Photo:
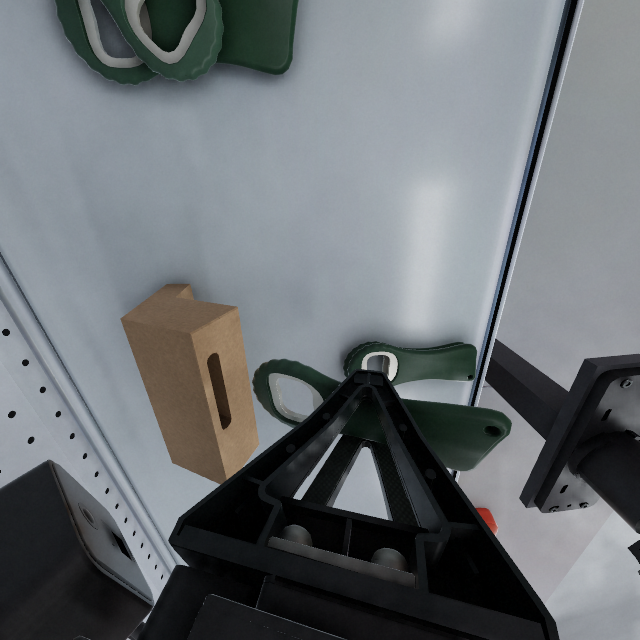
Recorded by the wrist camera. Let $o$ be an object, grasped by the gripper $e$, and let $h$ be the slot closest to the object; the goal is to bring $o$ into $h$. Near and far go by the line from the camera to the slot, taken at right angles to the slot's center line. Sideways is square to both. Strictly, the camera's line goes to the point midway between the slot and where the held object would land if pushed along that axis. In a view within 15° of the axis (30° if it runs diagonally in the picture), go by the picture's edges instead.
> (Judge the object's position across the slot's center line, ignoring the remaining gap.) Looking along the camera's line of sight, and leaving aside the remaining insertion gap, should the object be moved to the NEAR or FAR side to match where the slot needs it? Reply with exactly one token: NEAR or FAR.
NEAR
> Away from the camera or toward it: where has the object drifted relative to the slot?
Away from it
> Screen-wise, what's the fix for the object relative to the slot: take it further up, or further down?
Take it further down on the screen.
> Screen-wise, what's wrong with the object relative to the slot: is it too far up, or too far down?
It's too far up on the screen.
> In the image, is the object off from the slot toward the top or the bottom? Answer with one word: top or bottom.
top
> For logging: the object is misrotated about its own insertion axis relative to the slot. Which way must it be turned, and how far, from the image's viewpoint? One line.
clockwise 8 degrees
